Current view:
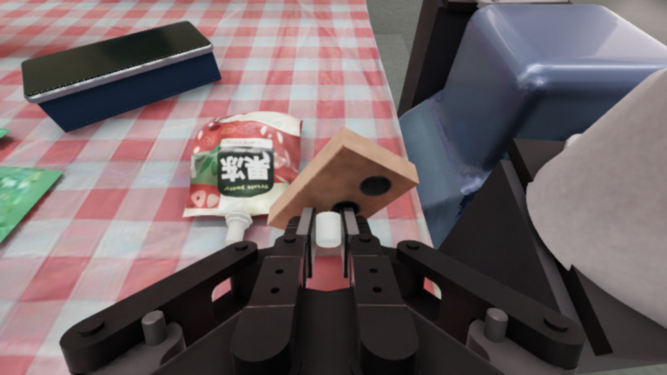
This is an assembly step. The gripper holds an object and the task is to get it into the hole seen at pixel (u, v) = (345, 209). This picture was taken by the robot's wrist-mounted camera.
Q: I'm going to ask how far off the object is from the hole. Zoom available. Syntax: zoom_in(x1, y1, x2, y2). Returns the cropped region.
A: zoom_in(260, 170, 380, 290)
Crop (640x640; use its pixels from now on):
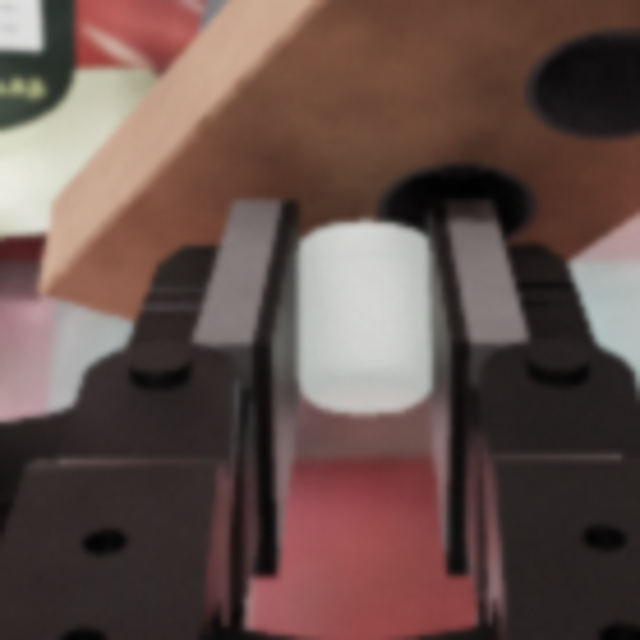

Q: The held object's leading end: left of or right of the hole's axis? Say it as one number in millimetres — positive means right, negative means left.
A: -10.0

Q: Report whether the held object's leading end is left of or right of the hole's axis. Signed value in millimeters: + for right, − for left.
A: -10.0

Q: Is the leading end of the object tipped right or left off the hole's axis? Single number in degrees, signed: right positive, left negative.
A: 0

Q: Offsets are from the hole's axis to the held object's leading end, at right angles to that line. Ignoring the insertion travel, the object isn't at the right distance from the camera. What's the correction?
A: Move it farther from the camera.

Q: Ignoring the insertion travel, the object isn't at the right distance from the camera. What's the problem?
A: It's too close to the camera.

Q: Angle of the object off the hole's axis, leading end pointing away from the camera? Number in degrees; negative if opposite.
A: -8

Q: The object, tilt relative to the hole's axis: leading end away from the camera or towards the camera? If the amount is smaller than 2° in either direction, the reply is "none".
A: towards

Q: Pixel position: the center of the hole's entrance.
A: (457, 209)

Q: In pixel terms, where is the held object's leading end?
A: (366, 249)

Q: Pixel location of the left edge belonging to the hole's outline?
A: (385, 210)

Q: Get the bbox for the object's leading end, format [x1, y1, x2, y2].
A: [296, 220, 436, 276]

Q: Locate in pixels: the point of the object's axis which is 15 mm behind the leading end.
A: (365, 386)

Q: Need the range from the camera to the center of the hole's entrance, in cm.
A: 16.5 cm

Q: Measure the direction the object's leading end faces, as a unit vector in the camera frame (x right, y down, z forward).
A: [0.00, -0.87, 0.49]

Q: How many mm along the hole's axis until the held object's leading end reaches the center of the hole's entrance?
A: 6.5 mm

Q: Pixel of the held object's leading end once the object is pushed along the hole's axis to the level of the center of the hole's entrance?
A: (366, 198)

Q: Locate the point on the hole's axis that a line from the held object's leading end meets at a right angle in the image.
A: (459, 260)

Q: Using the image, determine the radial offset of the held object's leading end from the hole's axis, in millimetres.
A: 10.3 mm
